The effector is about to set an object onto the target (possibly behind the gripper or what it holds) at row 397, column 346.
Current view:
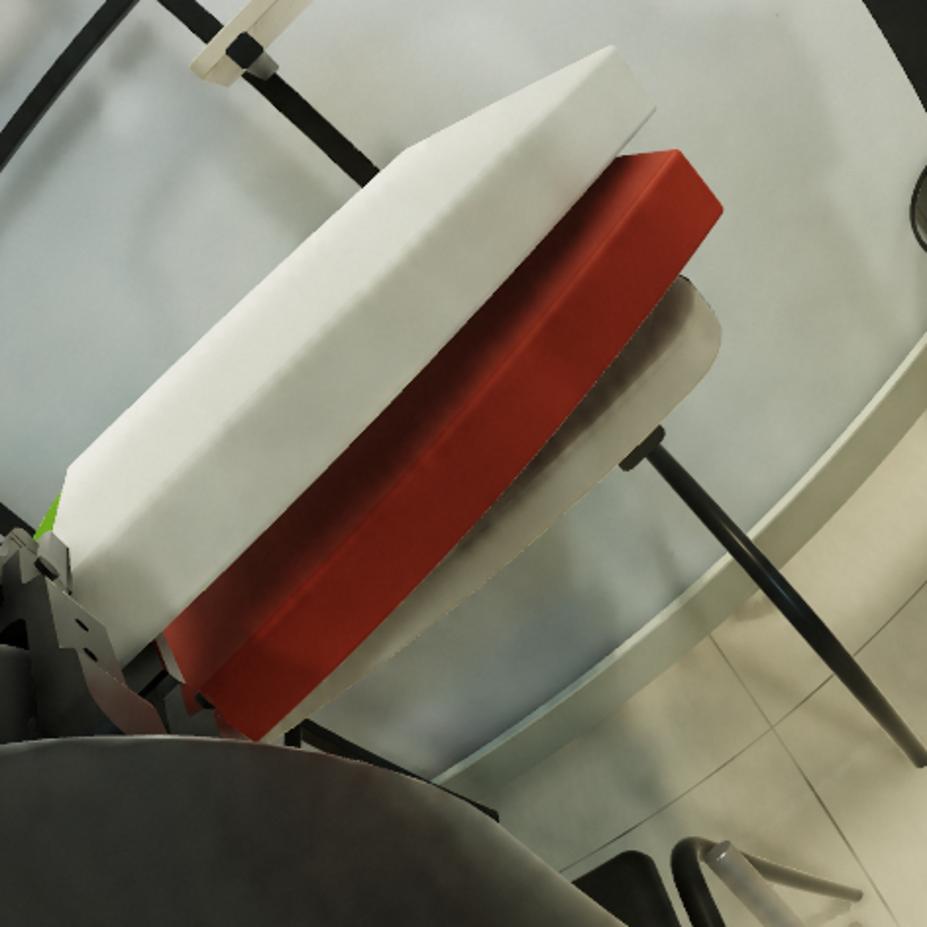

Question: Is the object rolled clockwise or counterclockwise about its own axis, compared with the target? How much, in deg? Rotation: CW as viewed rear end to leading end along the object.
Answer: counterclockwise, 11 degrees

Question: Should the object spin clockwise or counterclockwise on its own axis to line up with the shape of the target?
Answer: clockwise

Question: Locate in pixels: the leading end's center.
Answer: [332, 347]

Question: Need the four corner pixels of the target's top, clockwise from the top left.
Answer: [474, 174], [679, 144], [132, 754], [157, 531]

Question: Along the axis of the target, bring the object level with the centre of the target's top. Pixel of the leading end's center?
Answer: [365, 376]

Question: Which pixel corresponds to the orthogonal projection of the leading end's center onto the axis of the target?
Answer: [313, 369]

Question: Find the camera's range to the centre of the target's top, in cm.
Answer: 22.9 cm

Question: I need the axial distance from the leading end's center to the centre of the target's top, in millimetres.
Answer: 14 mm

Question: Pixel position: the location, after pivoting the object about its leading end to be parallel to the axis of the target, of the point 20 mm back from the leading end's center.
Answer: [285, 306]

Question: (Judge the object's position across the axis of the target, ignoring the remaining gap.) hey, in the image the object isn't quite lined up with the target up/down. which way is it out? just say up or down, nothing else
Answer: up

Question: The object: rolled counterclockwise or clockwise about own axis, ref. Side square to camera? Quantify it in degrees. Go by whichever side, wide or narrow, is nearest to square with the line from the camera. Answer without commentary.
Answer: counterclockwise, 11 degrees

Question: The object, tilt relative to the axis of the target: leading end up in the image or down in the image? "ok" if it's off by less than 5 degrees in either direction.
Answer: down

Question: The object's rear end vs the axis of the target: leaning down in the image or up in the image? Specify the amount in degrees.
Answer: up, 6 degrees
